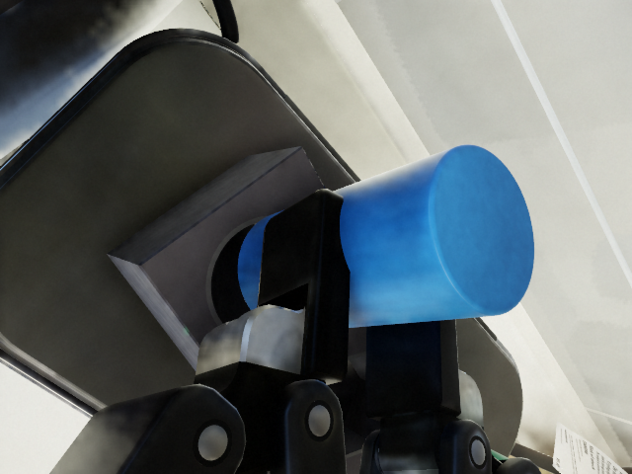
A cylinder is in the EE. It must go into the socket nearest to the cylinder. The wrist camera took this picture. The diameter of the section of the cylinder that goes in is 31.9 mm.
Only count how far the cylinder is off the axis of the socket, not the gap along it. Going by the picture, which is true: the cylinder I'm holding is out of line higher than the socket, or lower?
higher
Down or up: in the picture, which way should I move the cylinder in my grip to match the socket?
down
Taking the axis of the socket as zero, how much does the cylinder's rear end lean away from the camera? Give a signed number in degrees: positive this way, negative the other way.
4
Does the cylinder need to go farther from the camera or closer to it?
Closer to the camera, by 1.2 mm.
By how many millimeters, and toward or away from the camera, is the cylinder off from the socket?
1.2 mm away from the camera.
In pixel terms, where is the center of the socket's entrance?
[270, 281]
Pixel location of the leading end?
[288, 271]
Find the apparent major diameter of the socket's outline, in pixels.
124
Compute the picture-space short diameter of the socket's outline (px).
109
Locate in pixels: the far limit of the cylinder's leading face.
[334, 284]
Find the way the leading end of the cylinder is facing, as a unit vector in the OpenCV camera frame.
[-0.63, 0.17, 0.76]
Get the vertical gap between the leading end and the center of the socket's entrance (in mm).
6.4
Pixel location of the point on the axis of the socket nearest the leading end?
[281, 284]
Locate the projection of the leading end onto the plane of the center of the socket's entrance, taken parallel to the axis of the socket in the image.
[277, 269]
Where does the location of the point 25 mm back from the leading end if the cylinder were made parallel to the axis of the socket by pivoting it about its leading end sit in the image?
[343, 283]
